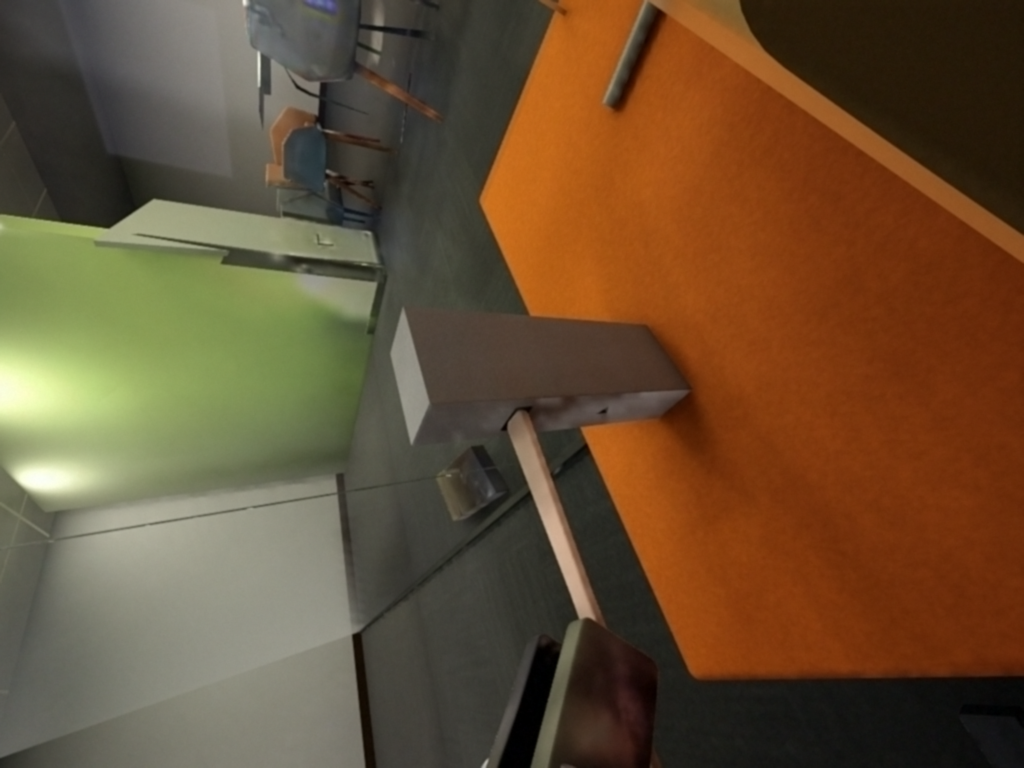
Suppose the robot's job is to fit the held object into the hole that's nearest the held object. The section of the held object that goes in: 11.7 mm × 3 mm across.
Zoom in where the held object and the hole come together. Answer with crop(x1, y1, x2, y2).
crop(450, 360, 590, 500)
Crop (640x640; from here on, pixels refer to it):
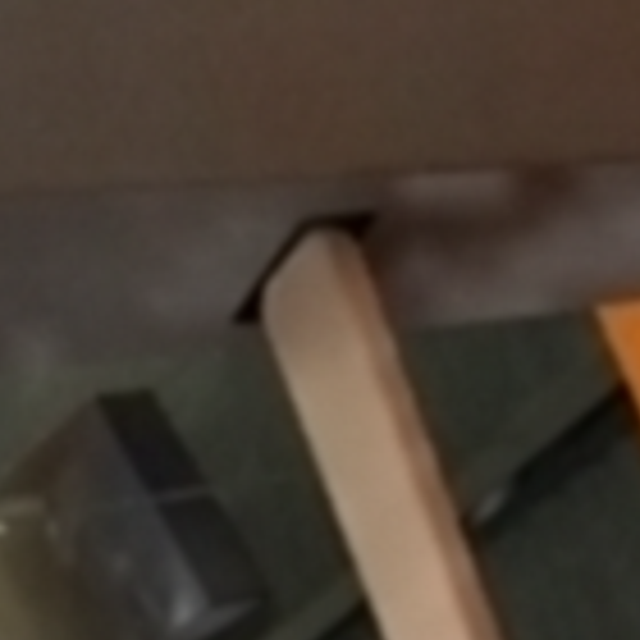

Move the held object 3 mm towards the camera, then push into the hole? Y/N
No. That move goes the wrong way. Roll the held object 3 deg counterclockwise, as seen from its back end. Move the held object 3 mm away from the camera. Then push it straight in.

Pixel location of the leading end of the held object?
[299, 256]

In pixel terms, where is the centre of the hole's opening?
[302, 269]

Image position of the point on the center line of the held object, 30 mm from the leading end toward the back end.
[433, 615]

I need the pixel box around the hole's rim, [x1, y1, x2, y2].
[225, 210, 383, 325]

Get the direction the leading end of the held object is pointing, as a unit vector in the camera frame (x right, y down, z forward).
[-0.31, -0.80, 0.51]

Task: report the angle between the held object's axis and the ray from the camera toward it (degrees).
64 deg

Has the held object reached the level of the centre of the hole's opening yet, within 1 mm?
Yes

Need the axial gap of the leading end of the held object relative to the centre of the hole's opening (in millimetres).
0 mm

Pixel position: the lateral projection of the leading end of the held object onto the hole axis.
[302, 271]

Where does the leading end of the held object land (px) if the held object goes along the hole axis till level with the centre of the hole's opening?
[298, 254]

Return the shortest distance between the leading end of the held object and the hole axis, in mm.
3 mm
